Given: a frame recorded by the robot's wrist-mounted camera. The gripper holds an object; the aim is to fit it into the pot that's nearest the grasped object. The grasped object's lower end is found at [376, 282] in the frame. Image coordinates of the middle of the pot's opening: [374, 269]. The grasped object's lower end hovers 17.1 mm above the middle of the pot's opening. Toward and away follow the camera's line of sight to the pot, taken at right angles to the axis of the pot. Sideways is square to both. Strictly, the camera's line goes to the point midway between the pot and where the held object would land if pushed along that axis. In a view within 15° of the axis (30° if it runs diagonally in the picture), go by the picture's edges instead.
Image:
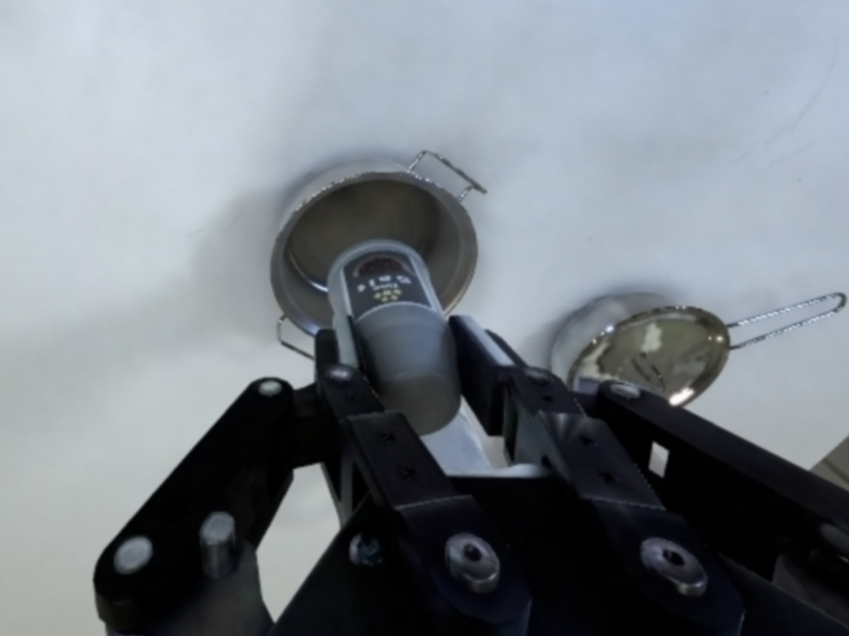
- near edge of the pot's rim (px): [338, 183]
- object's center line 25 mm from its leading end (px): [387, 316]
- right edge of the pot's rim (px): [472, 231]
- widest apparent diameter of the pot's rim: 204 px
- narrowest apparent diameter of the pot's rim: 167 px
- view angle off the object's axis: 33°
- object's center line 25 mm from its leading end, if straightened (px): [391, 319]
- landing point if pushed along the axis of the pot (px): [368, 262]
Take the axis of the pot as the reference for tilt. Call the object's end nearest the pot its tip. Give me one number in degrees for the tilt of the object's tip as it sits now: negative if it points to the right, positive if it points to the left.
-2°
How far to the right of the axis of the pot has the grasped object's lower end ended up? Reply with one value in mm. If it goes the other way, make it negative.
-1.2
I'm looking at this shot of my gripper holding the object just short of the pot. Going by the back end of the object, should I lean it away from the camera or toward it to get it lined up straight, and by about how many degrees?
Away from the camera, 5°
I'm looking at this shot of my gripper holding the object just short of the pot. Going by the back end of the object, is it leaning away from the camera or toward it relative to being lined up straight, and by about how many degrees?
Toward the camera, 5°
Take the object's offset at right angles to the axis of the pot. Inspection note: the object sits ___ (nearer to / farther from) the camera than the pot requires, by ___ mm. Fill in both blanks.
Nearer to, 4.9 mm
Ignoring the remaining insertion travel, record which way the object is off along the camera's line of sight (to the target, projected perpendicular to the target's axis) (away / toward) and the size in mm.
Toward, 4.9 mm
